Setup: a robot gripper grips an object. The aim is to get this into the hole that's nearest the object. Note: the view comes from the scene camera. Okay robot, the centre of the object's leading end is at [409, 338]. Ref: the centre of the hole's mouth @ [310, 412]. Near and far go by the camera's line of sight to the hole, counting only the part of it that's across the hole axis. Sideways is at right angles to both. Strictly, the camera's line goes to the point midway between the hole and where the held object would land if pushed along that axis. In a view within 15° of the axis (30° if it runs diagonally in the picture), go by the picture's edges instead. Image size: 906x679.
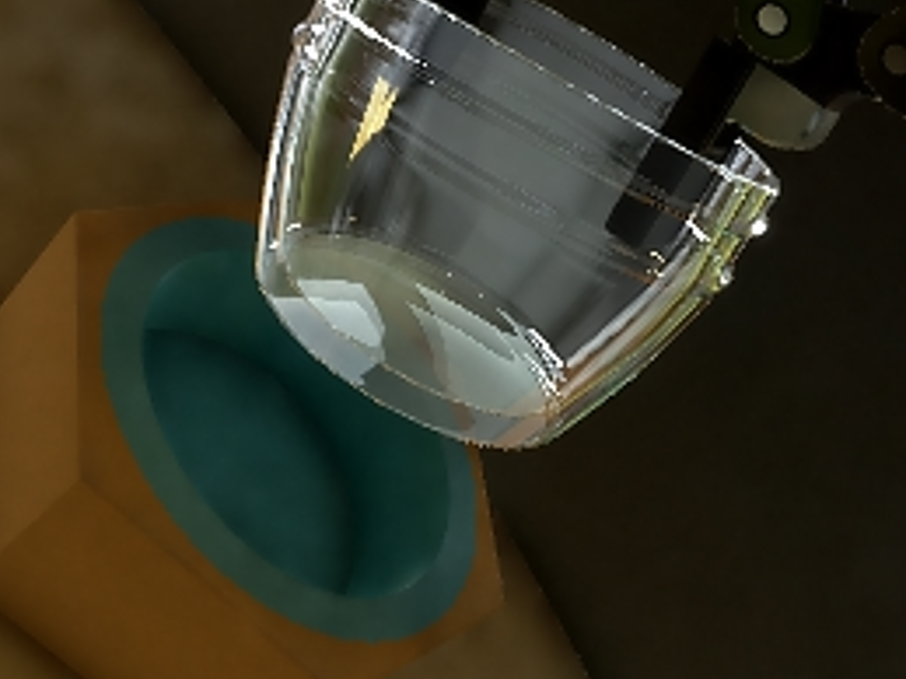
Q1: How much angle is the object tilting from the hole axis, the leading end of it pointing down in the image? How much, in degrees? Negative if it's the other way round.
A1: 20
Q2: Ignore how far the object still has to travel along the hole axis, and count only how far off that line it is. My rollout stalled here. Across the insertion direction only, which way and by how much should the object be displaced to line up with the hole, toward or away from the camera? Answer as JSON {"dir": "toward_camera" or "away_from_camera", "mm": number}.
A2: {"dir": "toward_camera", "mm": 1.9}
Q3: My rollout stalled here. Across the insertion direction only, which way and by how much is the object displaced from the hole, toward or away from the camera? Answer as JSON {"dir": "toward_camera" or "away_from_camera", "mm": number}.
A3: {"dir": "away_from_camera", "mm": 1.9}
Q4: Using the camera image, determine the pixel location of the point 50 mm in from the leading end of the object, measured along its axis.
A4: [534, 118]
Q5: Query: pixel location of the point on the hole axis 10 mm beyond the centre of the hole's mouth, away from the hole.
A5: [341, 389]
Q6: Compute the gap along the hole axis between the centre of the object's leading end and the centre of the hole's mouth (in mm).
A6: 29.3 mm
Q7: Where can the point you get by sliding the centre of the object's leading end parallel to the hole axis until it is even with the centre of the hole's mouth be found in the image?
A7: [314, 409]
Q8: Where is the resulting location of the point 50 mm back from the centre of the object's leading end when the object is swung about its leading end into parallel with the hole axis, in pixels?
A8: [604, 194]
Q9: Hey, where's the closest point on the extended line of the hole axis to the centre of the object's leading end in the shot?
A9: [405, 341]
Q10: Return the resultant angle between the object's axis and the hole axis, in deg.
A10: 21°
